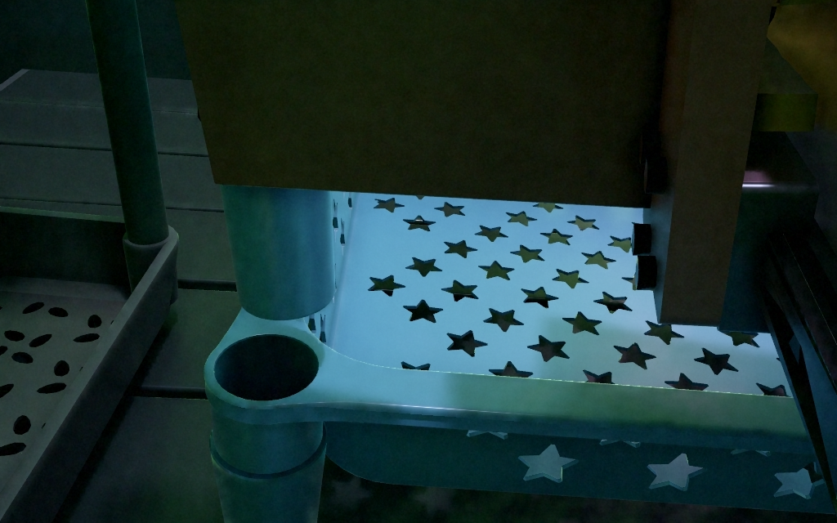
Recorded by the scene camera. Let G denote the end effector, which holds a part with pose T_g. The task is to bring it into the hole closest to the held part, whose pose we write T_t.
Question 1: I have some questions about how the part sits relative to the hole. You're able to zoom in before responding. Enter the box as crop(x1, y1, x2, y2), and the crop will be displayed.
crop(100, 140, 440, 480)
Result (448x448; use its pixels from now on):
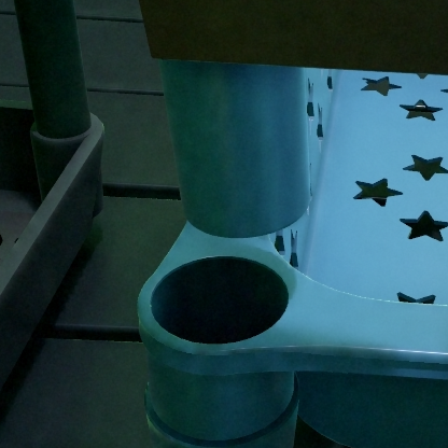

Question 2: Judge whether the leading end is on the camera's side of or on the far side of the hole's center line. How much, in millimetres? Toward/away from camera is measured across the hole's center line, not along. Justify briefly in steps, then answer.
Leading end at (248, 207), hole at (220, 296)
Gap along the axis ≈ 14.1 mm
Pushed straight in, it lands at (248, 286)
Its miss has a component of 8.5 px away from the camera
Scale that way ≈ 4.39 px/mm
Offset = 8.5 / 4.39 = 1.9 mm
=> far side, 1.9 mm

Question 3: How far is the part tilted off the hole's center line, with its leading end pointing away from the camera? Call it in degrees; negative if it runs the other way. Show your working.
If it were straight, the part would be seen about 55° from end-on
It's seen about 58° from end-on
Its rear end leans 58 - 55 = 3° away from the camera, so its leading end points towards the camera
=> -3

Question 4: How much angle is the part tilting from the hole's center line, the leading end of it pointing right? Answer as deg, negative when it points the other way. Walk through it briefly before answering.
Leading end at (248, 207)
20 mm back along its center line: (234, 77)
If it were straight, that would be at (246, 80)
The difference has a component of 12.0 px left
At about 7.88 px/mm, that's 12.0 / 7.88 = 1.5 mm
Its rear end leans asin(1.5 / 20) = 4° that way, so its leading end points right
=> 4

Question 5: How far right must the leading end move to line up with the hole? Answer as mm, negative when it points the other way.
-4.1

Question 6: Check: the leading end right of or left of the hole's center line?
right

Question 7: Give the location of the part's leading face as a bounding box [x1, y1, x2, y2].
[184, 175, 311, 244]

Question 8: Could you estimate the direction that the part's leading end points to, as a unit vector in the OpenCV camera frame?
[0.00, 0.87, 0.50]

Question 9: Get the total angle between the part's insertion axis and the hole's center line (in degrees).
5 deg
